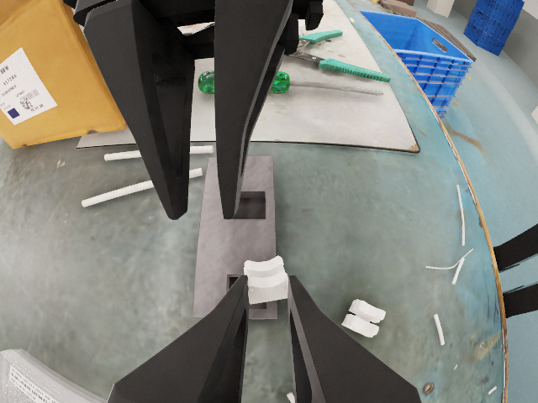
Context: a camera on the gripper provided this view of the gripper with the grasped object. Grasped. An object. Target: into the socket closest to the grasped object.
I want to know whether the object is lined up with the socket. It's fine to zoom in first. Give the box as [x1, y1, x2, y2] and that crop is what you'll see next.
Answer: [200, 220, 360, 380]
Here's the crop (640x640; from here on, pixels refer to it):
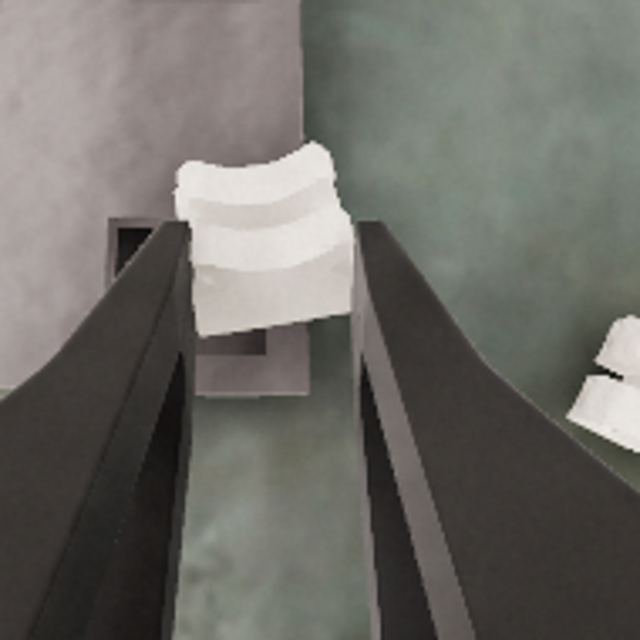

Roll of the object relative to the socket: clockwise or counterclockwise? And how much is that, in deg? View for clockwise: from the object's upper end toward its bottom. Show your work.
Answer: Across its bottom, its midline runs from [188, 281] to [342, 257]
Matched to the socket, that would run from [187, 270] to [344, 268]
So it's rolled about 10° counterclockwise
Answer: 10 deg counterclockwise

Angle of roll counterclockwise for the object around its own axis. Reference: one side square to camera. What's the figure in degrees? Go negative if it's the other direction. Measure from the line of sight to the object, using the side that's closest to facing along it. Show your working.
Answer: Across its bottom, its midline runs from [188, 281] to [342, 257]
Square to the camera, that would run from [187, 272] to [344, 266]
So it's rolled about 8° counterclockwise
Answer: 8

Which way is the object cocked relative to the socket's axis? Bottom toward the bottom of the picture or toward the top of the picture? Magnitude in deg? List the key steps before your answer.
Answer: Bottom at [265, 270]
10 mm back along its center line: [263, 221]
If it were straight, that would be at [264, 258]
The difference has a component of 38.5 px toward the top of the picture
At about 8.42 px/mm, that's 38.5 / 8.42 = 4.6 mm
Its upper end leans asin(4.6 / 10) = 27° that way, so its bottom points toward the bottom of the picture
Answer: 27 deg down

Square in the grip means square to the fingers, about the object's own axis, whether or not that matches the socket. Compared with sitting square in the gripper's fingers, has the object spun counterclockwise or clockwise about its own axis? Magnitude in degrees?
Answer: 11 deg counterclockwise

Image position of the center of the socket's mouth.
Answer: [184, 285]

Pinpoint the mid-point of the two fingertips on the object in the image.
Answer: [273, 259]

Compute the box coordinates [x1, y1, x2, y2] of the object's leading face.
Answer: [179, 206, 358, 339]

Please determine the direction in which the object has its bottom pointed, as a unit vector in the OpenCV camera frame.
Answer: [0.02, 0.82, 0.57]

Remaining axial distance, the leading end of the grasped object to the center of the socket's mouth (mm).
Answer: Hard to tell from nearly end-on: probably 0 to 13 mm. A side view would settle it.

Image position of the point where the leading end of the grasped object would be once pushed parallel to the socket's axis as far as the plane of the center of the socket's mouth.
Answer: [266, 277]

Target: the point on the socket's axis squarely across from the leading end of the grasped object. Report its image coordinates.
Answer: [179, 278]
